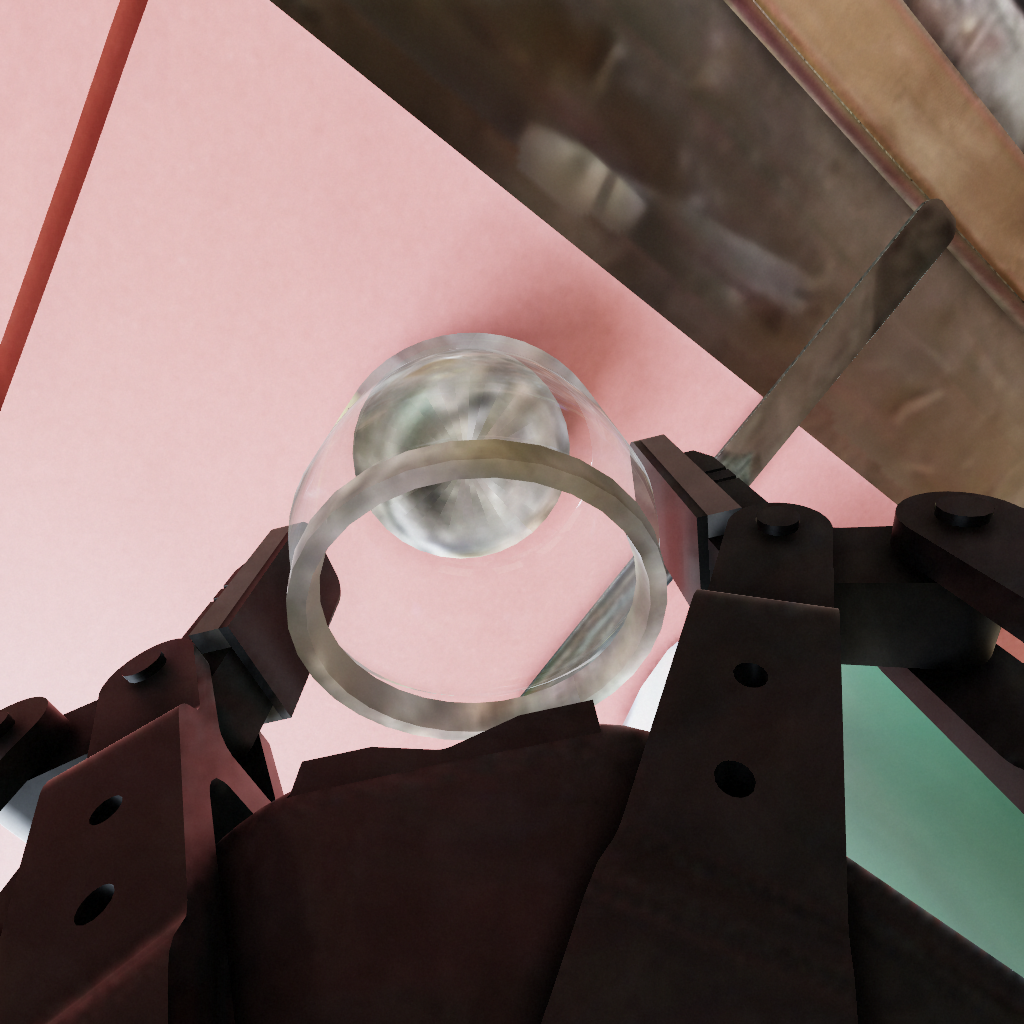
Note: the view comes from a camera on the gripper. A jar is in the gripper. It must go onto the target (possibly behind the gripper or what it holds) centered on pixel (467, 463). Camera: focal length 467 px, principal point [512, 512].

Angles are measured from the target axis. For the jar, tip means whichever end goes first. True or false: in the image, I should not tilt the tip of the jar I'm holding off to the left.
False
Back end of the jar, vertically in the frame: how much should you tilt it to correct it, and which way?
13°, up
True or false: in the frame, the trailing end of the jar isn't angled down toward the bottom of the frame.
False
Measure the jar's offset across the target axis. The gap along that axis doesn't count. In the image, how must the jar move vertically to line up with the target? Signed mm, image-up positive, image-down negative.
-0.9 mm
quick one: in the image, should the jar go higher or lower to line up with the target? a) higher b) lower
b
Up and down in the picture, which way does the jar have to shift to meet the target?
Down
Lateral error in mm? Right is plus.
1.8 mm
